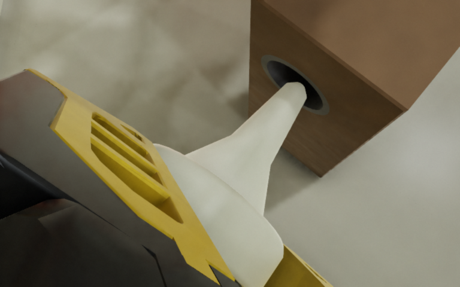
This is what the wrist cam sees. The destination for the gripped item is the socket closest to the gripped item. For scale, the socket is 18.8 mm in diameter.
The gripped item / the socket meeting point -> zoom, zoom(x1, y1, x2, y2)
zoom(150, 0, 410, 260)
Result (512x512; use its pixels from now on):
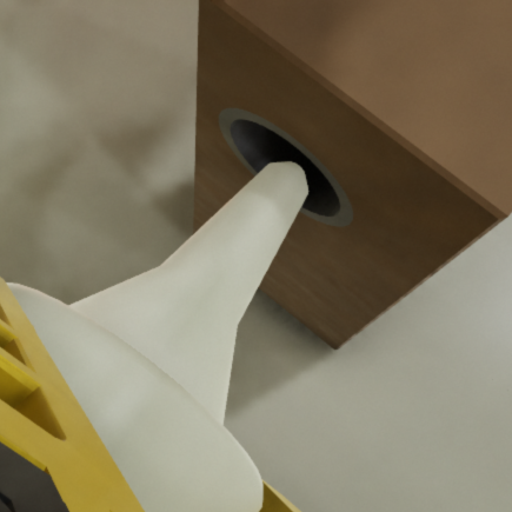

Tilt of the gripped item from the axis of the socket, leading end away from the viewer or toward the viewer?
away

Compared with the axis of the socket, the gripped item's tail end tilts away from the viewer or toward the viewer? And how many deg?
toward, 11°

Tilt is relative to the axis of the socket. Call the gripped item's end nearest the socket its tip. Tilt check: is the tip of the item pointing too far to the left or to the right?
left

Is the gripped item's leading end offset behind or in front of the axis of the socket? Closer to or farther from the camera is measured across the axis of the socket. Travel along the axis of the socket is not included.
in front

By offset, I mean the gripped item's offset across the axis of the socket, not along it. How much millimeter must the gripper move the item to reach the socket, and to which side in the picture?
1.2 mm to the left

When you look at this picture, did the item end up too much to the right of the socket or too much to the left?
right

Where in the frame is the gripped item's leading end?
[295, 169]

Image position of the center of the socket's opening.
[283, 169]

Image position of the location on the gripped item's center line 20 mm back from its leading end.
[207, 284]

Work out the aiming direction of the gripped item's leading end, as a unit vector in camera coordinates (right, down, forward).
[0.59, -0.74, 0.32]

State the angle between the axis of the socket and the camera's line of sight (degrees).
72°

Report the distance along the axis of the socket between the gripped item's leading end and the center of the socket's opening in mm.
0.7 mm

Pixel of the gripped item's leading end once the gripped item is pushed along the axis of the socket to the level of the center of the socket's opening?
[298, 166]
